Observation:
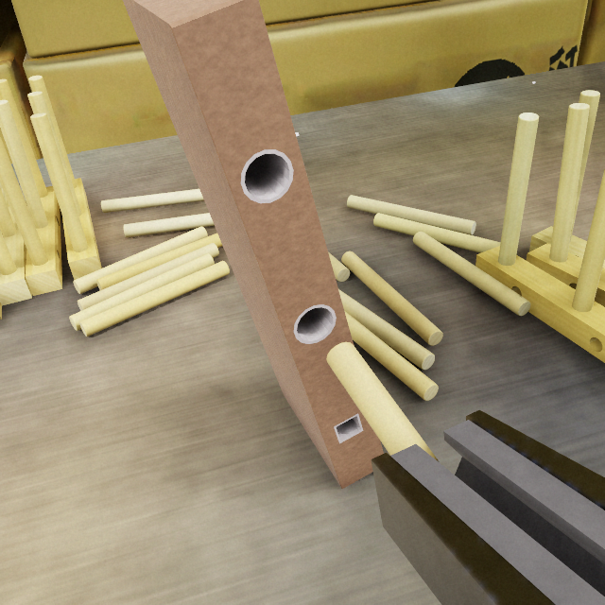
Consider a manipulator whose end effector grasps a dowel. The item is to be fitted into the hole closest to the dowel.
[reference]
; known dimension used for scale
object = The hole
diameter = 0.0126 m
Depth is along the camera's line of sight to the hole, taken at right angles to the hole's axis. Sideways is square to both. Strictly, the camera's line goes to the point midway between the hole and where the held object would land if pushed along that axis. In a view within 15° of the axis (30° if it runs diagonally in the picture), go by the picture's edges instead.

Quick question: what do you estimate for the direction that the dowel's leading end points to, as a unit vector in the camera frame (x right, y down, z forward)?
[-0.45, -0.64, 0.63]
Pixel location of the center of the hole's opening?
(315, 324)
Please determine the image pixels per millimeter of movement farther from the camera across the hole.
2.3
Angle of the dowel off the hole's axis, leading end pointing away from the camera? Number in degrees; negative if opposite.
-11
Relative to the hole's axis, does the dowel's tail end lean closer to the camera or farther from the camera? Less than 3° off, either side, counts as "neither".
farther
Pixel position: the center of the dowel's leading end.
(339, 352)
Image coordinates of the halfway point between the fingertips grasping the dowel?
(439, 473)
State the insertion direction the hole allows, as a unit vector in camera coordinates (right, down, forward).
[-0.41, -0.51, 0.76]
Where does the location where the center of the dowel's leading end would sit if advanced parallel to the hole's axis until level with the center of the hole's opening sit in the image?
(316, 323)
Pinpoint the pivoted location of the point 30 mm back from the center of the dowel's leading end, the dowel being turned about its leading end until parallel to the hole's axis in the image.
(391, 417)
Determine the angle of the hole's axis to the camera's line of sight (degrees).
43°
